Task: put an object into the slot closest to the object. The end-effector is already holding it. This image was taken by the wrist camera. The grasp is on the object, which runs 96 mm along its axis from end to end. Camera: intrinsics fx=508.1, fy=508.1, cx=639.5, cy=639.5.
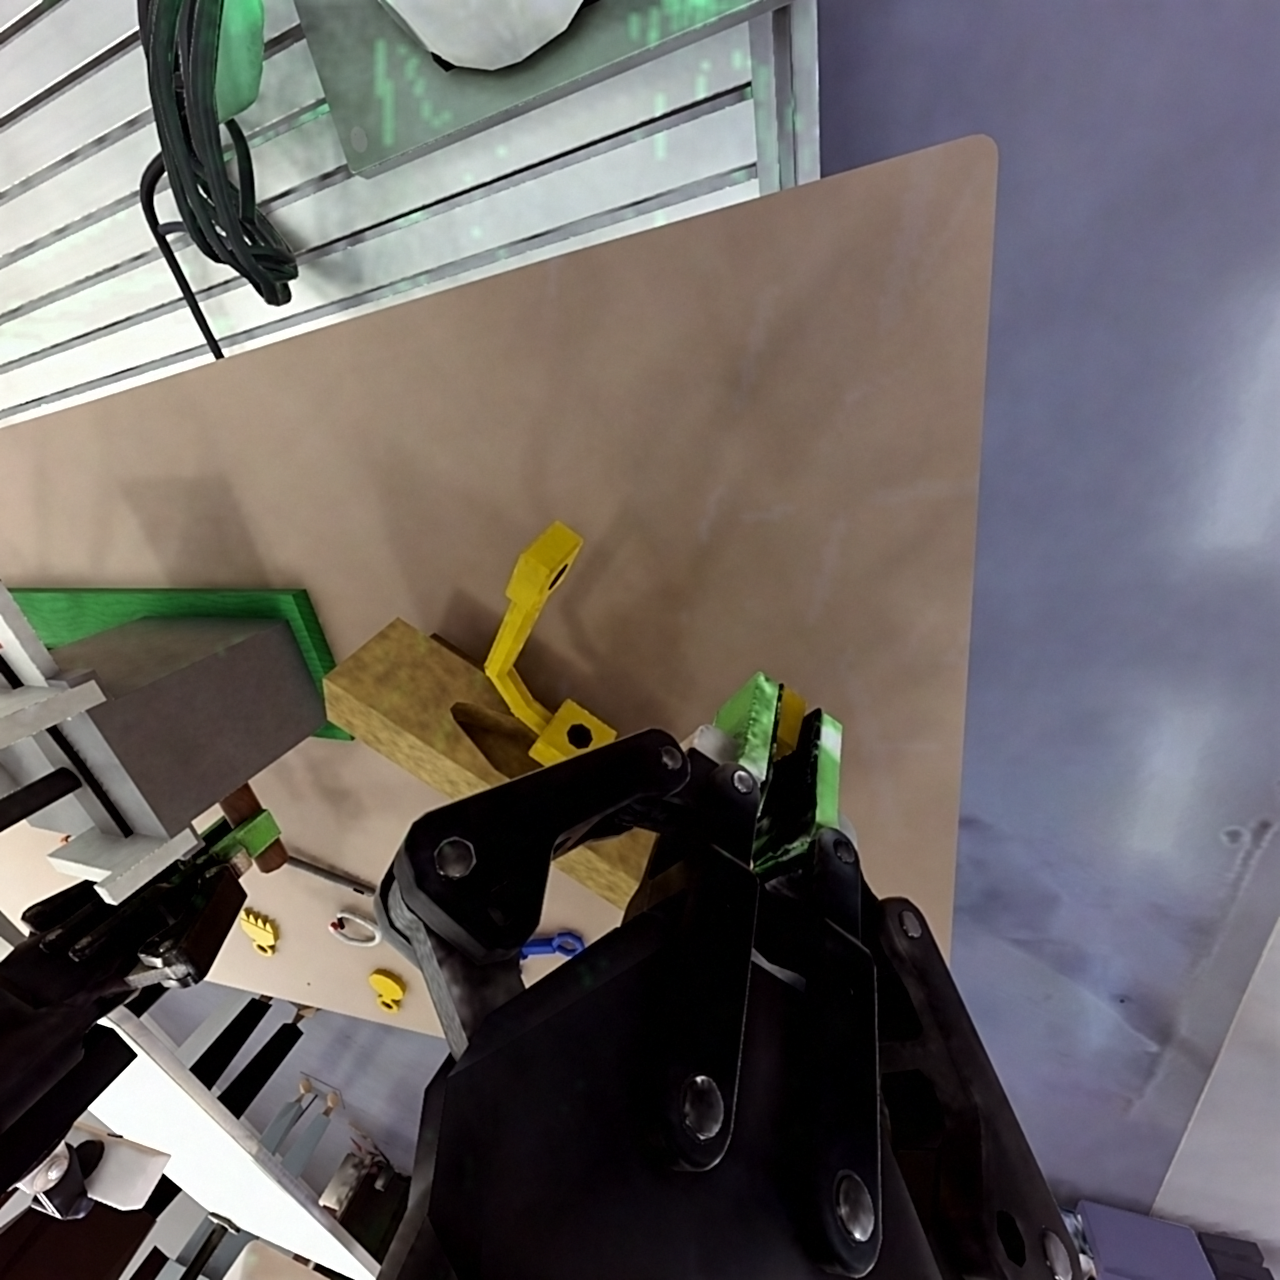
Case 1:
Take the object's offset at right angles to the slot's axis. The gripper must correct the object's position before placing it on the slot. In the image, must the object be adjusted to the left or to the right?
To the left
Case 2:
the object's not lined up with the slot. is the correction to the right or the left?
to the left
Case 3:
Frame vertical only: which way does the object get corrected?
Toward the bottom
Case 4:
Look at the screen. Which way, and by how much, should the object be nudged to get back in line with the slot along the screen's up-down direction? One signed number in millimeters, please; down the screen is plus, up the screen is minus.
+6 mm
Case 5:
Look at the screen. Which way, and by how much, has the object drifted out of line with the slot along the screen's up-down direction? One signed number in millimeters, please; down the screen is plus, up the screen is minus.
-6 mm
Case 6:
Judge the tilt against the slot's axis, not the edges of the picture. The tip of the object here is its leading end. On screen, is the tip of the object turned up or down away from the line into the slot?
up
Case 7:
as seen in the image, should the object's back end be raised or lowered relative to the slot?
it should be raised.
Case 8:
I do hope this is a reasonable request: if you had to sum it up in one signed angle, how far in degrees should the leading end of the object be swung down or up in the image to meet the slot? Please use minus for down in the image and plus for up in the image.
-3°
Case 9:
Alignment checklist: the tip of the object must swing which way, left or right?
right
